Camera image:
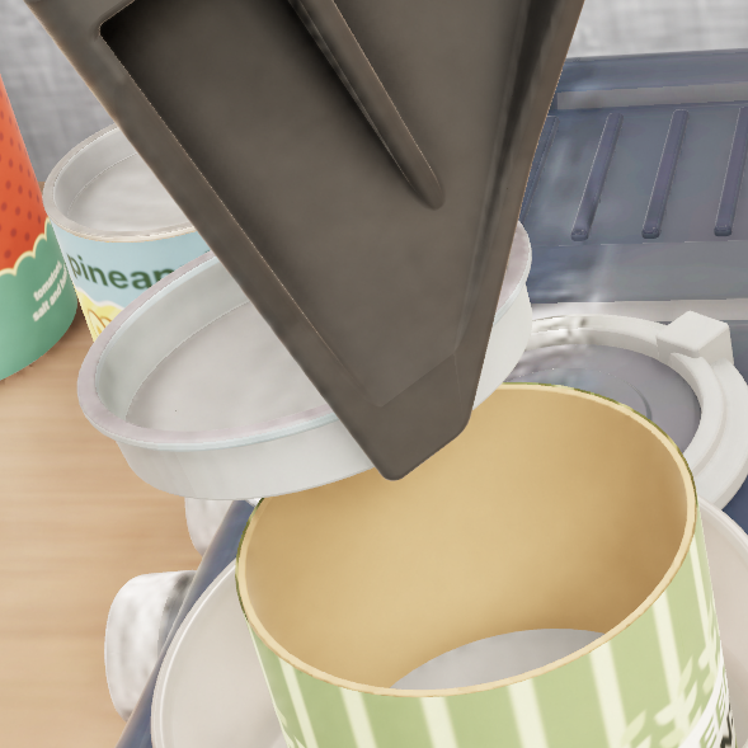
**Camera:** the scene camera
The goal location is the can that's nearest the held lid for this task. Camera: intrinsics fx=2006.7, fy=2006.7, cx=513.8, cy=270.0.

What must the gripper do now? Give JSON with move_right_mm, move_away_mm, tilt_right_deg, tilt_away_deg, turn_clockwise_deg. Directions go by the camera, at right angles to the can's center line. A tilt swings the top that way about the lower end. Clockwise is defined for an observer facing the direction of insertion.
{"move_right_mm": 12.8, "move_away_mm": -17.5, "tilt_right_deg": 5, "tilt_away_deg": -8, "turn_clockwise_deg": 0}
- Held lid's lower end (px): [327, 374]
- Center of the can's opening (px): [464, 525]
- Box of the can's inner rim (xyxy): [244, 388, 687, 689]
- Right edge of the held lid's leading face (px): [530, 303]
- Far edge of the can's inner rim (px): [427, 398]
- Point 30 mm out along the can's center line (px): [421, 346]
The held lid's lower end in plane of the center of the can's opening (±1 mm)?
No
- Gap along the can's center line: 17.5 mm
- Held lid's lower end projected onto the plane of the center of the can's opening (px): [354, 472]
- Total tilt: 9 degrees
